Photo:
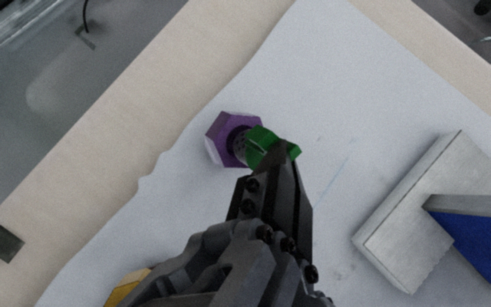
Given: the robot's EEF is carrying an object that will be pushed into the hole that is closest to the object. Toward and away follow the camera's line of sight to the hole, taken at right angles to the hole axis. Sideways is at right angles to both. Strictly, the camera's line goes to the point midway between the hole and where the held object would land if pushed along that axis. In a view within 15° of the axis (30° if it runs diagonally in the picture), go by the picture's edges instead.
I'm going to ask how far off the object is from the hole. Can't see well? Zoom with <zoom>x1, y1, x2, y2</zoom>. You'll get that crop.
<zoom>230, 100, 350, 220</zoom>
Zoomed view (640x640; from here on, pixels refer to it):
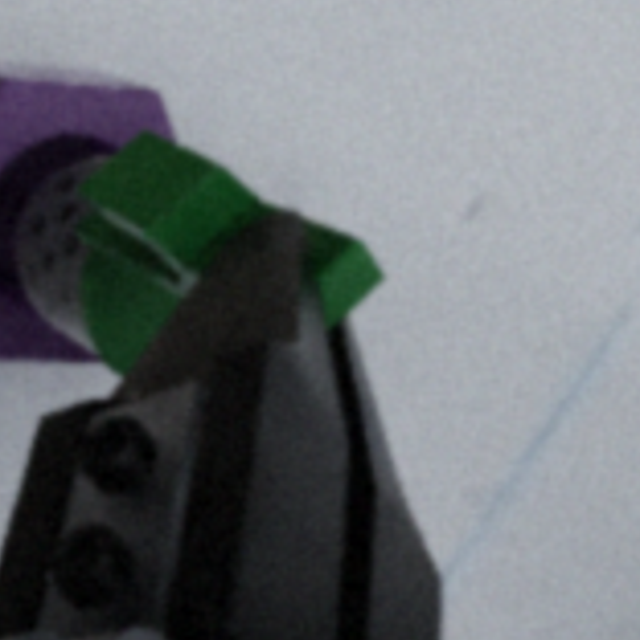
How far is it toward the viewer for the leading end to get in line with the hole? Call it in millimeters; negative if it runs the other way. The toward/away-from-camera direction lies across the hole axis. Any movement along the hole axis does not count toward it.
2.1
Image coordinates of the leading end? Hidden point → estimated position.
x=86, y=236
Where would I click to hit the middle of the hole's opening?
x=66, y=227
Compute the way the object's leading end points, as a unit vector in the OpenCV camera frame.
[-0.41, -0.25, 0.88]
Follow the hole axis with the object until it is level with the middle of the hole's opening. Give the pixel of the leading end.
x=80, y=233
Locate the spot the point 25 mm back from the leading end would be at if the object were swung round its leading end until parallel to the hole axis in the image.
x=174, y=287
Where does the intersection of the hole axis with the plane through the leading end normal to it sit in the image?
x=73, y=231
